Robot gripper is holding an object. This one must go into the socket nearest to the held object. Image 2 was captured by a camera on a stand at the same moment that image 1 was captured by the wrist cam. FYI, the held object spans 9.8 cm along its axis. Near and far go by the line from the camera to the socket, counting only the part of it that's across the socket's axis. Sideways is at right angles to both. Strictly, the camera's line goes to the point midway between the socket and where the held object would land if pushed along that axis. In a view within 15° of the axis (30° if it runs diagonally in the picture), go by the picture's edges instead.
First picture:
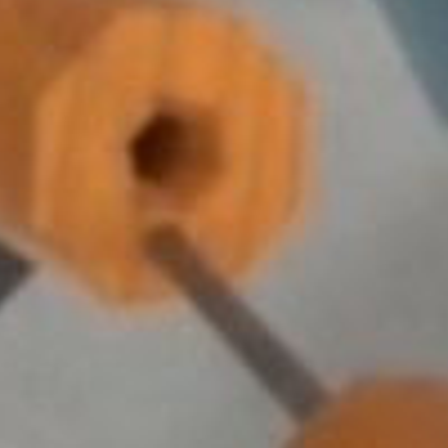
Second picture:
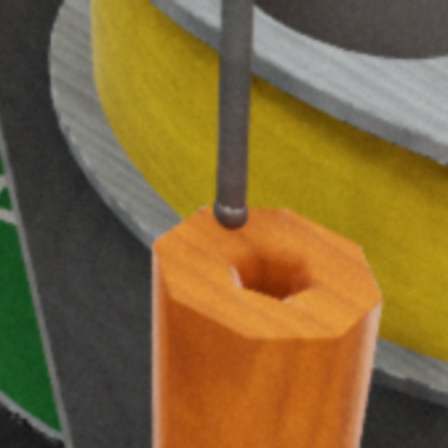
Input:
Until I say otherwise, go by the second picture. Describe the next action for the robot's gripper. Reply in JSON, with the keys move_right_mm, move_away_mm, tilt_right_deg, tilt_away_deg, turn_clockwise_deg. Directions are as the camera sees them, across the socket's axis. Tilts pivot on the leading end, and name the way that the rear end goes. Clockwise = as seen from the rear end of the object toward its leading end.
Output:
{"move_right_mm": 4.2, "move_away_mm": -4.1, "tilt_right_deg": 1, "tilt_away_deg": -8, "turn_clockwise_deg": 0}

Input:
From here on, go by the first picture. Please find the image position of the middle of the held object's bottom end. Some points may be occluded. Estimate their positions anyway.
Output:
(159, 238)

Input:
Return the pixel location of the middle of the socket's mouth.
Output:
(173, 156)

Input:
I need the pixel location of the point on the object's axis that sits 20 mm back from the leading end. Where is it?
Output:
(241, 328)

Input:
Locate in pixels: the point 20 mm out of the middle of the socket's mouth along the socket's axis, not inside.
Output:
(288, 212)

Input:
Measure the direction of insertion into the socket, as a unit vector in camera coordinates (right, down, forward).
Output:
[-0.41, -0.04, 0.91]

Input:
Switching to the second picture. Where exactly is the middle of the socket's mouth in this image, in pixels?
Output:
(270, 269)

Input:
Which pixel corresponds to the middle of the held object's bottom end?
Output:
(230, 228)

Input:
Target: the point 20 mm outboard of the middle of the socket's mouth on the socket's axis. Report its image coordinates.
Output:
(285, 78)

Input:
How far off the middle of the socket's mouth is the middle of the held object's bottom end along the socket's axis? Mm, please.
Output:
1.2 mm

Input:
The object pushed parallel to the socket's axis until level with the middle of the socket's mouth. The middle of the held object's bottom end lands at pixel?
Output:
(230, 239)

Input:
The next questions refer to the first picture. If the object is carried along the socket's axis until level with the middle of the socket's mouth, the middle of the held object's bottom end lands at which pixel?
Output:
(152, 234)
